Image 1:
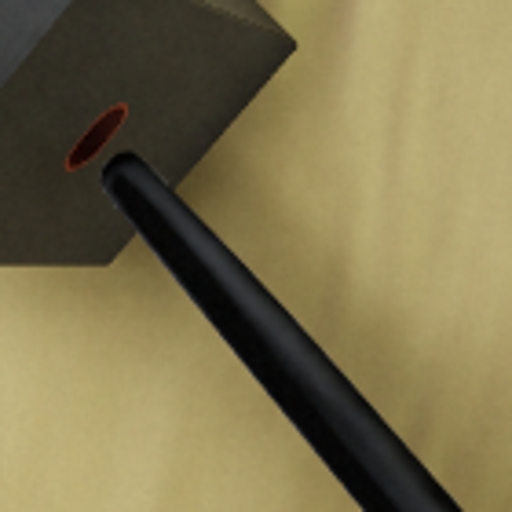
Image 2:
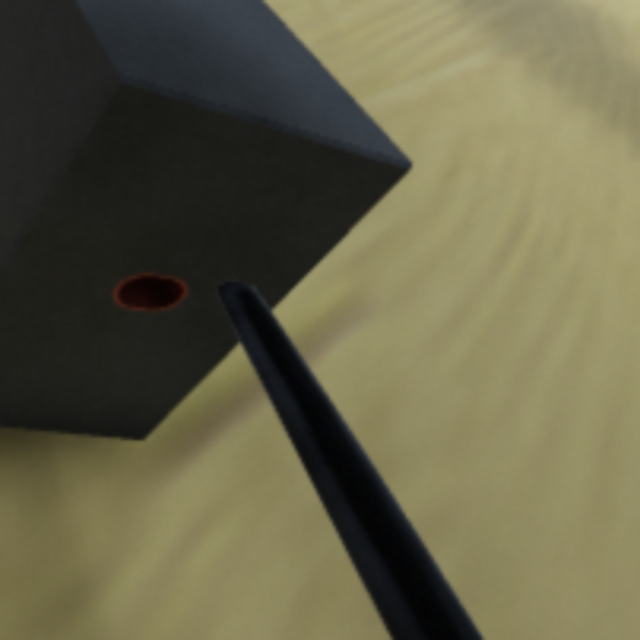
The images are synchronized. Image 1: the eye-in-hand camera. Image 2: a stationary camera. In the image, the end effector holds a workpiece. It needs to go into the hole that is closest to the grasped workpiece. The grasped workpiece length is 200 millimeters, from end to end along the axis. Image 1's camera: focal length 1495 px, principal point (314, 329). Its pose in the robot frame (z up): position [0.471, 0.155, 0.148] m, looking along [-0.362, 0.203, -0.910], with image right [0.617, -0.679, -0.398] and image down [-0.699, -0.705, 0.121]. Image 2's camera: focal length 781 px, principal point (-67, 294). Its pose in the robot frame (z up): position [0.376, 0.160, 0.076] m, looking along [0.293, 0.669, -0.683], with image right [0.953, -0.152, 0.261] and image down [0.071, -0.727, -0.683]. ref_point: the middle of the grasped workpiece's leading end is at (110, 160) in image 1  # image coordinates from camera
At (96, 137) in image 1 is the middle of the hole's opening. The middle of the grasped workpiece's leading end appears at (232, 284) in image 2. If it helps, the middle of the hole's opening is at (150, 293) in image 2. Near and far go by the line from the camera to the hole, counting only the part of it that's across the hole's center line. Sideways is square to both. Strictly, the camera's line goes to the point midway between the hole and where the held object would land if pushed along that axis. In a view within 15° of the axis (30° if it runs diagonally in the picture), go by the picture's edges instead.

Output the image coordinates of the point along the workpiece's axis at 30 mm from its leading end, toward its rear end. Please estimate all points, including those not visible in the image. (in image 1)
(329, 419)

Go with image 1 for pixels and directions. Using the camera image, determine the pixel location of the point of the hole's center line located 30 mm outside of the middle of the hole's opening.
(315, 366)

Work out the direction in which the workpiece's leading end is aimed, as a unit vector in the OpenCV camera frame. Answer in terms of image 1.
[-0.63, -0.74, 0.22]

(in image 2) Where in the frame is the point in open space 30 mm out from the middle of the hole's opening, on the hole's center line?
(283, 577)

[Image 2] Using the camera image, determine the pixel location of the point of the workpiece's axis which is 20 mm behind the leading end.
(338, 470)

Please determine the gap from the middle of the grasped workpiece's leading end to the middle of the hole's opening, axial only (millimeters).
6 mm

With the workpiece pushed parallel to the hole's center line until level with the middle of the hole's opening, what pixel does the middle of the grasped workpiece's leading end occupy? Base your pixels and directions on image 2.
(208, 242)

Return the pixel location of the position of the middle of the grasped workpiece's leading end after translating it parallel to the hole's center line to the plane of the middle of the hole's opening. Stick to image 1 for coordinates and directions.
(68, 116)

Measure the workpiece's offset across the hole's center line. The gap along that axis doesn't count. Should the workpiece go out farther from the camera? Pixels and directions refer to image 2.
Yes

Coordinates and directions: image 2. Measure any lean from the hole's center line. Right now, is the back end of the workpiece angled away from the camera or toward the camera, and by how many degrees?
Toward the camera, 3 degrees

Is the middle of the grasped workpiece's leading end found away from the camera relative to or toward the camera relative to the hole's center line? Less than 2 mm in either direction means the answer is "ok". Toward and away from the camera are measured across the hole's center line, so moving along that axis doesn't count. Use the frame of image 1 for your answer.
Toward

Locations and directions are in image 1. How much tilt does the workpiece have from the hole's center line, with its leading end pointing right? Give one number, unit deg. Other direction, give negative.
3

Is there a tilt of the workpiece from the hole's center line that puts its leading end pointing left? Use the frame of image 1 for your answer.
No
